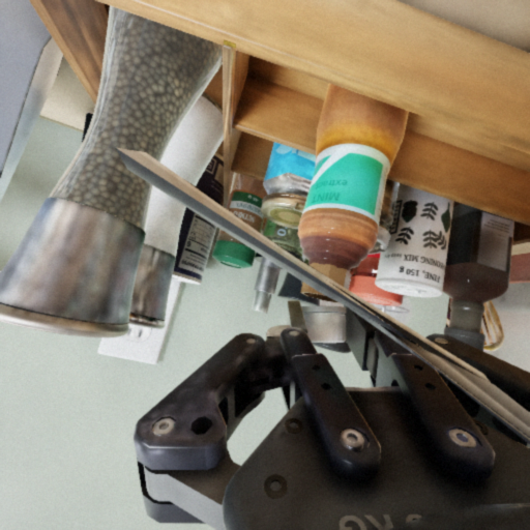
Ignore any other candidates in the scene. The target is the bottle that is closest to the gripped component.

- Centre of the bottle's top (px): (322, 297)
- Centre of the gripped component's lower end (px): (320, 307)
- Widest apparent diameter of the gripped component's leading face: 52 px
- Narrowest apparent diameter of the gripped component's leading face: 4 px
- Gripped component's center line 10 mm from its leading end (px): (320, 325)
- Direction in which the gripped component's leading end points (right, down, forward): [0.01, -0.97, 0.22]
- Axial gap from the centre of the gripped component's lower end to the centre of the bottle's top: 5 mm
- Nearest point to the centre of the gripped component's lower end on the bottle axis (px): (320, 305)
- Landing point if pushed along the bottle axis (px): (321, 300)
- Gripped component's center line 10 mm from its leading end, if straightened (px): (316, 324)
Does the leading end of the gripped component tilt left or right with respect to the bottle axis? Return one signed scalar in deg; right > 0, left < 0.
-13
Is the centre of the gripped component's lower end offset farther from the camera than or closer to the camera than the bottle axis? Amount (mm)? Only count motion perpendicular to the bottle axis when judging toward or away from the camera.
Can't tell exactly from this view: probably between 7 mm farther and 27 mm farther. A closer look or another angle would help.
